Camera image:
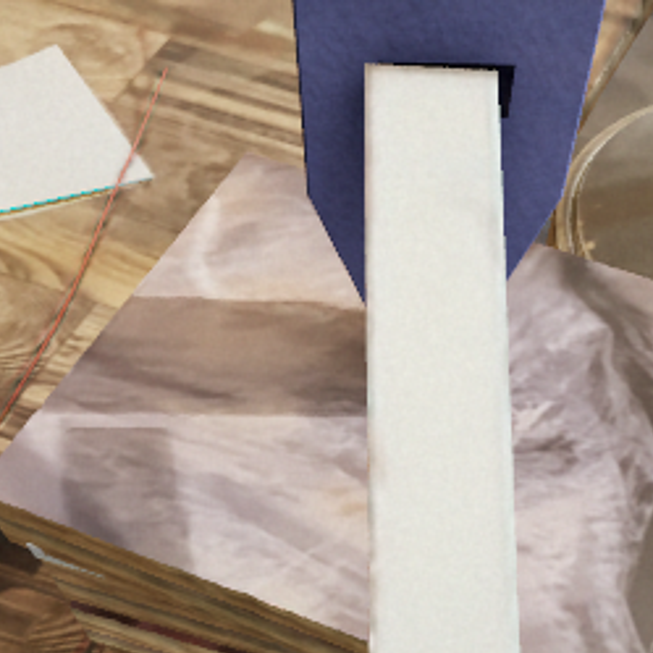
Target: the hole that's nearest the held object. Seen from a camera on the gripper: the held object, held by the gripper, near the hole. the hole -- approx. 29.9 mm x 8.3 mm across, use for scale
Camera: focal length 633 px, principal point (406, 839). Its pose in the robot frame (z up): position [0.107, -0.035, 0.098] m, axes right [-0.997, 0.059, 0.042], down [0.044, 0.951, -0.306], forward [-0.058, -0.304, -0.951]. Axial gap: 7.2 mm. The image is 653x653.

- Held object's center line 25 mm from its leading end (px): (432, 188)

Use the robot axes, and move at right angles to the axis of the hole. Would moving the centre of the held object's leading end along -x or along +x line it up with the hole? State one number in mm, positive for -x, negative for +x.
4.4
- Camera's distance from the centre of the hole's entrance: 21.7 cm
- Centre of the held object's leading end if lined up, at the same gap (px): (448, 110)
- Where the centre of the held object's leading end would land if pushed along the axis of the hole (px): (426, 66)

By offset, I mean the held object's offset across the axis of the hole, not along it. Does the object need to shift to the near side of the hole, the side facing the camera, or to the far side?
far

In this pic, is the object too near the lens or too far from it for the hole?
Too near

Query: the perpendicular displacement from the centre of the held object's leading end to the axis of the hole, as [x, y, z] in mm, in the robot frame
[-4.4, -0.1, -3.7]
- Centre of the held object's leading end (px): (429, 85)
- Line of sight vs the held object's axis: 33°

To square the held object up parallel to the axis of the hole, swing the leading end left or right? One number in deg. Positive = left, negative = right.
7

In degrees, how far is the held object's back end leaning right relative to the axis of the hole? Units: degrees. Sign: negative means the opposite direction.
-7

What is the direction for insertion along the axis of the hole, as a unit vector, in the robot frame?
[0.03, -1.00, 0.00]
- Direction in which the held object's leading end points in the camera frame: [-0.02, -0.99, 0.12]
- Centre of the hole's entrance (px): (445, 91)

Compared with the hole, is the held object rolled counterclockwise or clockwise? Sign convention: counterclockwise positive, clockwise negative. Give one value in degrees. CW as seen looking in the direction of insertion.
1

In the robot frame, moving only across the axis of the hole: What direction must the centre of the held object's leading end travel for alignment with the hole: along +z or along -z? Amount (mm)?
3.7 mm -z

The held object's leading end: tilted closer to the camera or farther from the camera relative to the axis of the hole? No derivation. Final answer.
Closer

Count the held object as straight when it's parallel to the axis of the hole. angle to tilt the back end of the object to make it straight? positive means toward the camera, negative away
+9°
